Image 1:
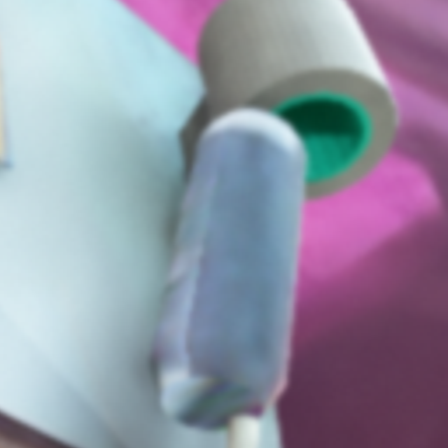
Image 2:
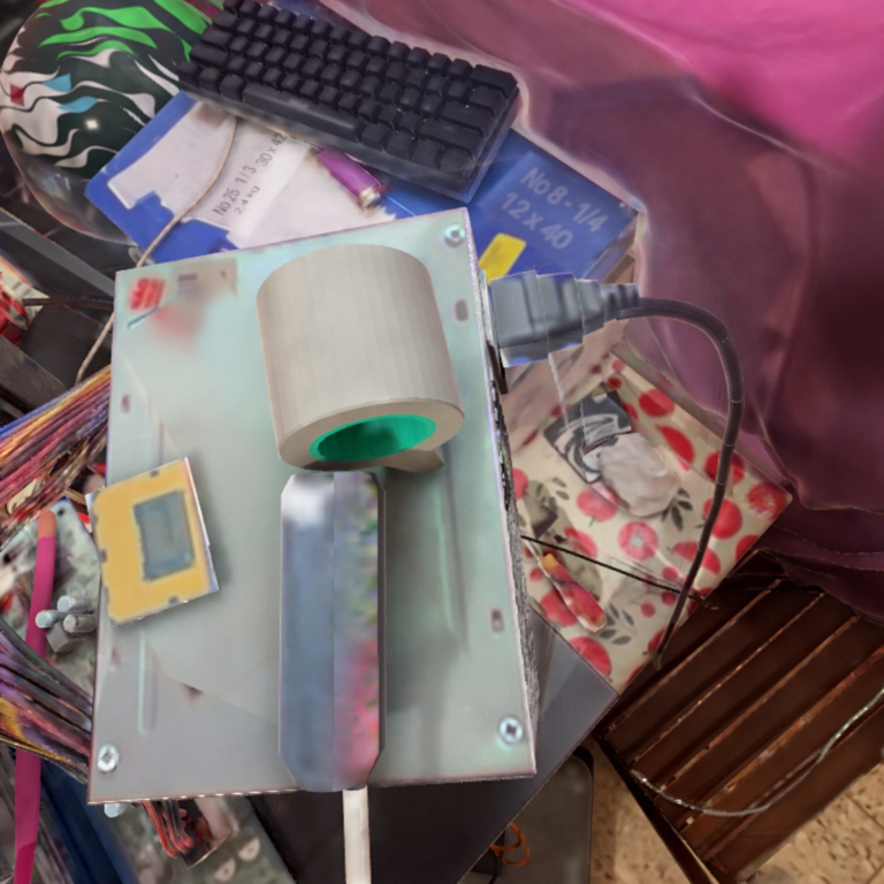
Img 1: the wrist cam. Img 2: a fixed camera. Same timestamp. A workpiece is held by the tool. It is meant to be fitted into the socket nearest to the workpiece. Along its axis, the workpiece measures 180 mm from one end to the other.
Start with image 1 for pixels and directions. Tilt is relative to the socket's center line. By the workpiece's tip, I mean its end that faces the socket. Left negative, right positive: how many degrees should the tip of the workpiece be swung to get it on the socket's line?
-14°
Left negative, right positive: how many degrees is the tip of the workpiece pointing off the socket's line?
14°
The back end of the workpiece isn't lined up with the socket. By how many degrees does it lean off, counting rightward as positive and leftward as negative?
-14°
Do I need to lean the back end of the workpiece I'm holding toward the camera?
No.
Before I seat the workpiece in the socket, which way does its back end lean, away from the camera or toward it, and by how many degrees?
Toward the camera, by 7 degrees.
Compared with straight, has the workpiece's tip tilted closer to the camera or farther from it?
Farther from the camera.
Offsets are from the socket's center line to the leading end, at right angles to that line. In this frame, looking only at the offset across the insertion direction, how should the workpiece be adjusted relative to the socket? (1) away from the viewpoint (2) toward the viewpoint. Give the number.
1
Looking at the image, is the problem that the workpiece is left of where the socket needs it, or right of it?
It's left of it.
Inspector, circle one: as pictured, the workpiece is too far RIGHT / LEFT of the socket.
Left
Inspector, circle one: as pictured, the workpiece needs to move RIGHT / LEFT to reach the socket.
Right
